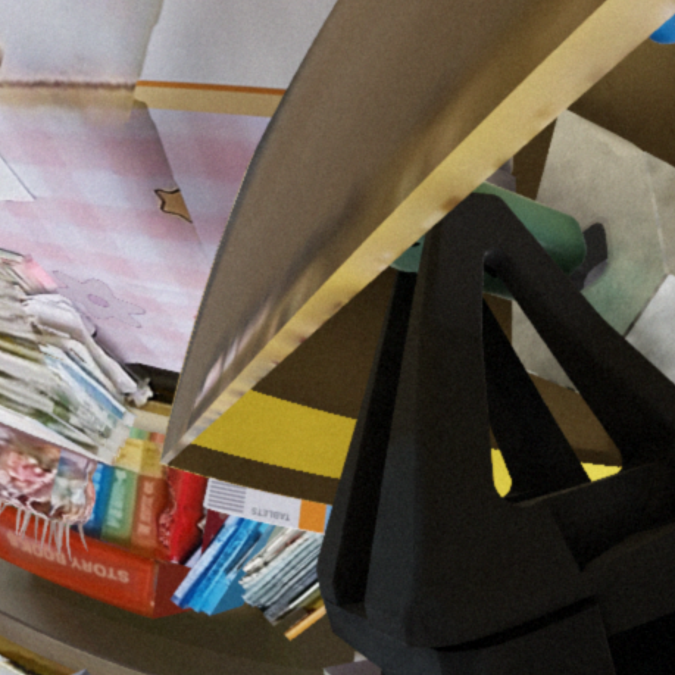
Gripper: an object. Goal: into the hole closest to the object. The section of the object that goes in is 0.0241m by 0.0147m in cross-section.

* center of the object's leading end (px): (563, 266)
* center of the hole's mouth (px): (573, 266)
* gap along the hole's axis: 0.0020 m
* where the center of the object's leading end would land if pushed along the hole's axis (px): (569, 268)
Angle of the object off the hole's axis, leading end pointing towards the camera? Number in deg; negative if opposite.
0
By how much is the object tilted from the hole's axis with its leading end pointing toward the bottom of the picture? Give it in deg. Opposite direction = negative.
0
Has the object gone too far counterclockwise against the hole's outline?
Yes
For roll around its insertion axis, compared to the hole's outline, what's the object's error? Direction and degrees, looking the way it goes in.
Counterclockwise 12°
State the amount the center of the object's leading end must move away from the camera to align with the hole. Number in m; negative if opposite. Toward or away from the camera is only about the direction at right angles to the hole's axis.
-0.0016
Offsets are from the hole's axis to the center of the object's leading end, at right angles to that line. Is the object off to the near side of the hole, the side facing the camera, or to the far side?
far
